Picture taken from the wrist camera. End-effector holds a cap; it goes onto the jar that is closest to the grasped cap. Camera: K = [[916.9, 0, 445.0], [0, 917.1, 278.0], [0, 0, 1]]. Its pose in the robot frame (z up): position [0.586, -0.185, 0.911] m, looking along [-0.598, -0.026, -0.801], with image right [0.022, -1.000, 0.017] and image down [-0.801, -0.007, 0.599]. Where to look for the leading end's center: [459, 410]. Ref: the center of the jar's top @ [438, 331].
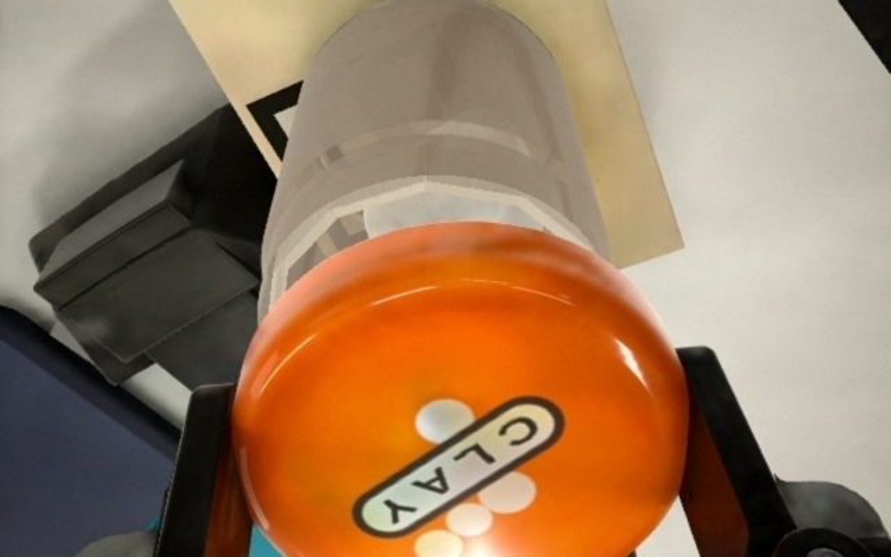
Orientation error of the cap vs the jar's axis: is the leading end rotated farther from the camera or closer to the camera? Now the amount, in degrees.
Farther, 5 degrees

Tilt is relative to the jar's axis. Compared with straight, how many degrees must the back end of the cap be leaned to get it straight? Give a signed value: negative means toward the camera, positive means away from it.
+5°

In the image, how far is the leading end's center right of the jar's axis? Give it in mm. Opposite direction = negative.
3.3

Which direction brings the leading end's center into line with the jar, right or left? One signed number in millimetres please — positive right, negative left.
-3.3

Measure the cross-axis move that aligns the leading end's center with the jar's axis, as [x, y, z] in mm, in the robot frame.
[-2.6, 3.2, 0.0]

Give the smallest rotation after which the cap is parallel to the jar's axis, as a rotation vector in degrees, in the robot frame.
[-1, -5, 0]

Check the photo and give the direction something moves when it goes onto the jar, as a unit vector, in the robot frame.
[0.00, 0.00, -1.00]

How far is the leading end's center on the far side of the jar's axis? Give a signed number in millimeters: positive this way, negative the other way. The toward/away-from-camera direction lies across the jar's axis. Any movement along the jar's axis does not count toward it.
-2.4

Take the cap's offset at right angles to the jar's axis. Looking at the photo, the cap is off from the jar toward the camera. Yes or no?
Yes

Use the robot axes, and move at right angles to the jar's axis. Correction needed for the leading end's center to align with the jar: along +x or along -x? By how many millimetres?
-x, 2.6 mm

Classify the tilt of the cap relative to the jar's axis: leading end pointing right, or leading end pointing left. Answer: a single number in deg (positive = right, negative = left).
-1

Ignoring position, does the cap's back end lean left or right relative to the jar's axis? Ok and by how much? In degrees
Right, 1 degree
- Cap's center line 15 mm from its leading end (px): [464, 474]
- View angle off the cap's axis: 40 degrees
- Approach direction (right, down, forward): [-0.02, -0.60, 0.80]
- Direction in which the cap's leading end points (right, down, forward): [-0.04, -0.53, 0.85]
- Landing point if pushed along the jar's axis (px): [455, 321]
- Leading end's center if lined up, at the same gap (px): [440, 421]
